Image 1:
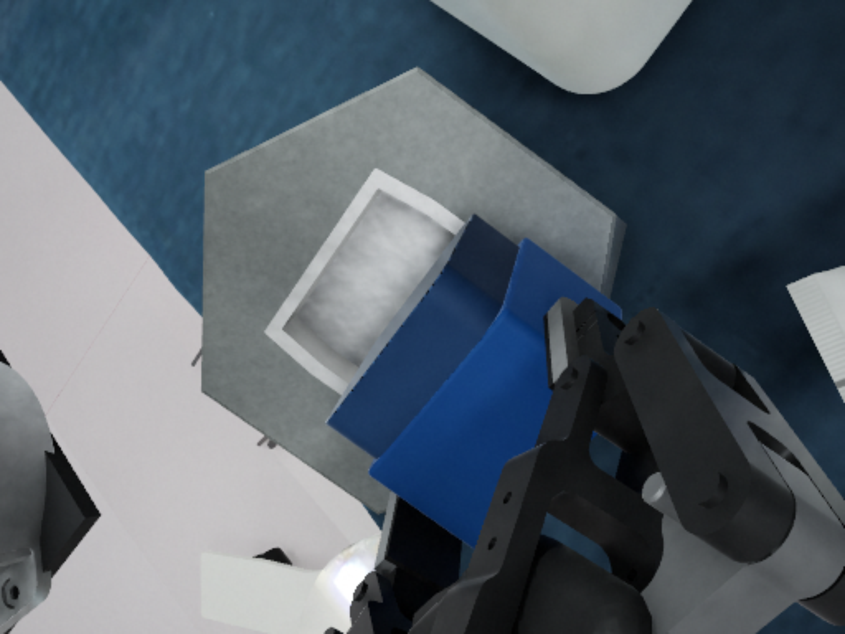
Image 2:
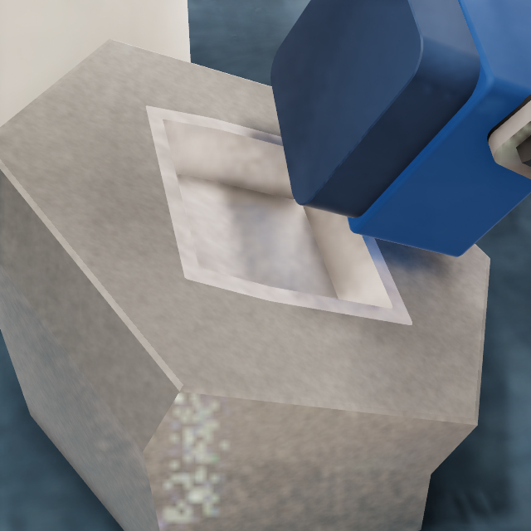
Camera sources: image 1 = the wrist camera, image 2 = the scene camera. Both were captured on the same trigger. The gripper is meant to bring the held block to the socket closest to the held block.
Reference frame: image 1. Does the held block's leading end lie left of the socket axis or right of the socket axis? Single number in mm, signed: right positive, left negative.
33.2
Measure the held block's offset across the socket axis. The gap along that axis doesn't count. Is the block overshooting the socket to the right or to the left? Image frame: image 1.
right
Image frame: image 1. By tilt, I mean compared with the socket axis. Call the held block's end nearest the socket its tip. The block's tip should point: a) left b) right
a
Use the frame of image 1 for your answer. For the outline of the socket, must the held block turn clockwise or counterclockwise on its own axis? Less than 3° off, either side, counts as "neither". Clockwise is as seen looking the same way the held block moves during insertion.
neither
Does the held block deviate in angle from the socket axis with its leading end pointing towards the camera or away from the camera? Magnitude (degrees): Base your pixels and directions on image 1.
towards, 10°
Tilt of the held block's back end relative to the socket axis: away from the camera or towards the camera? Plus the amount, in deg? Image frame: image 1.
away, 10°
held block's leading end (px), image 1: (491, 326)
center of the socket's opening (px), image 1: (395, 309)
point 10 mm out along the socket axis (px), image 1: (391, 316)
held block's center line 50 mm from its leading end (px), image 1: (469, 400)
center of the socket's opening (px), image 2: (273, 207)
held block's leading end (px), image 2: (359, 159)
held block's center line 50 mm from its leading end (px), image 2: (460, 40)
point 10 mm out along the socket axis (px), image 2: (288, 181)
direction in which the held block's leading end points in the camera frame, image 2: [-0.47, 0.55, 0.69]
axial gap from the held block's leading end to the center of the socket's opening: 12.0 mm
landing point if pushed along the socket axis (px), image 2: (340, 188)
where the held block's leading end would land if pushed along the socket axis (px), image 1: (492, 317)
